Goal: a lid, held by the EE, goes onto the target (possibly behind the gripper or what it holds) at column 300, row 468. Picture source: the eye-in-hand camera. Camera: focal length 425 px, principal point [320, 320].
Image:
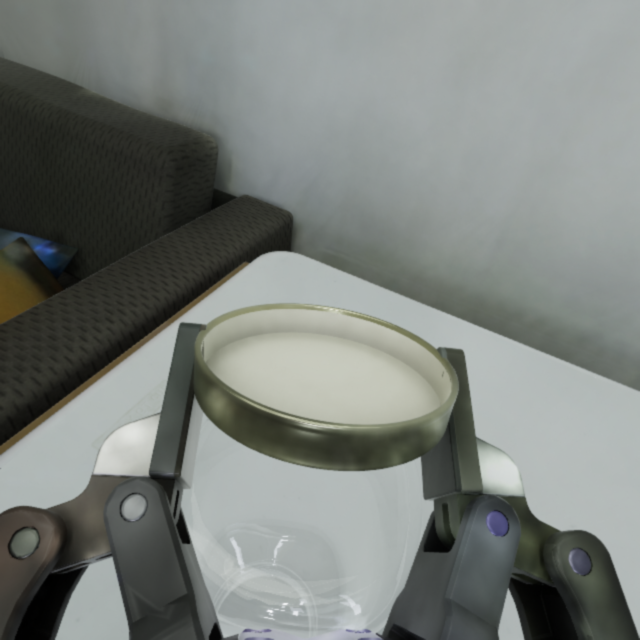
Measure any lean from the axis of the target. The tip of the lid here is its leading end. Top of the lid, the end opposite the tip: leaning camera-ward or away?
Away
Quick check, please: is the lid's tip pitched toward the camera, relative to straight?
Yes
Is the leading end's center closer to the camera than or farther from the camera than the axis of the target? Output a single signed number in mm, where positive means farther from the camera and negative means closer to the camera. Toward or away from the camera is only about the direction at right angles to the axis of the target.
3.7
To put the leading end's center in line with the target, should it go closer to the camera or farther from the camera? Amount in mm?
3.7 mm closer
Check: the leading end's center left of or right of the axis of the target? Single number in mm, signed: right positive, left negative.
0.3
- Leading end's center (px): [321, 386]
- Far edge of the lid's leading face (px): [335, 338]
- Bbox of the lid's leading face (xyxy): [193, 334, 446, 473]
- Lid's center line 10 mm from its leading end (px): [327, 352]
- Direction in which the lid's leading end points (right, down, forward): [-0.15, 0.92, 0.36]
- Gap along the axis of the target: 34.9 mm
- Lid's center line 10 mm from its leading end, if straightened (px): [328, 359]
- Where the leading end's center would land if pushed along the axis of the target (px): [304, 458]
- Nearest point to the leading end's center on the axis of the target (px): [318, 396]
